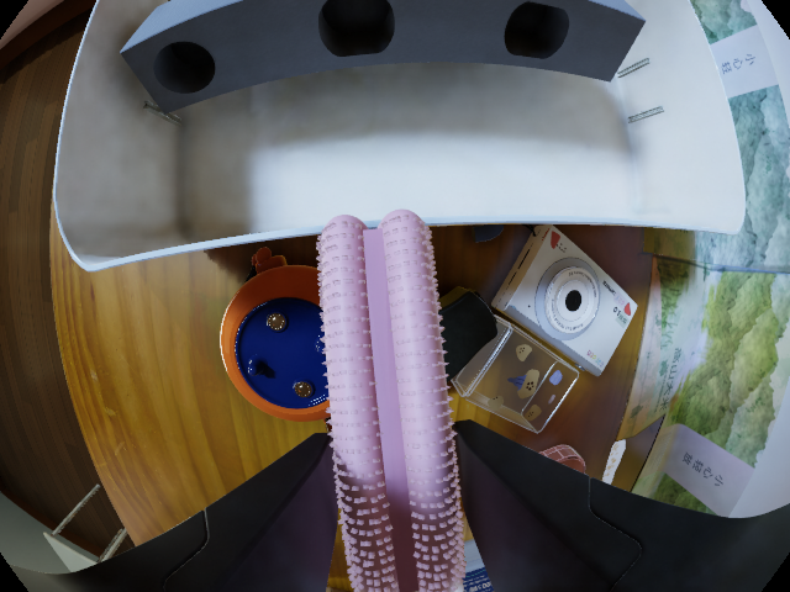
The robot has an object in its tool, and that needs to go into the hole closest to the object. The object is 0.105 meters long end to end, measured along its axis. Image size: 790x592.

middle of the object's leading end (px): (373, 223)
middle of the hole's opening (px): (356, 26)
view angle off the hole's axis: 27°
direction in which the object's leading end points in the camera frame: [-0.10, -0.96, 0.24]
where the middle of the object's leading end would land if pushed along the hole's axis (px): (358, 33)
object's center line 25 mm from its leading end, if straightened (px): (382, 329)
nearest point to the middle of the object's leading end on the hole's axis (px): (370, 216)
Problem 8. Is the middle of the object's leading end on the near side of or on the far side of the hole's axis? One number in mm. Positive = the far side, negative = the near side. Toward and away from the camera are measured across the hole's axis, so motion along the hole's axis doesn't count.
+3.6
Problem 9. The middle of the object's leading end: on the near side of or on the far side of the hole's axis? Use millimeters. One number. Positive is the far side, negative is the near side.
+3.6
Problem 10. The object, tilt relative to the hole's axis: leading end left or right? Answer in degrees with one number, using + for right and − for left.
0
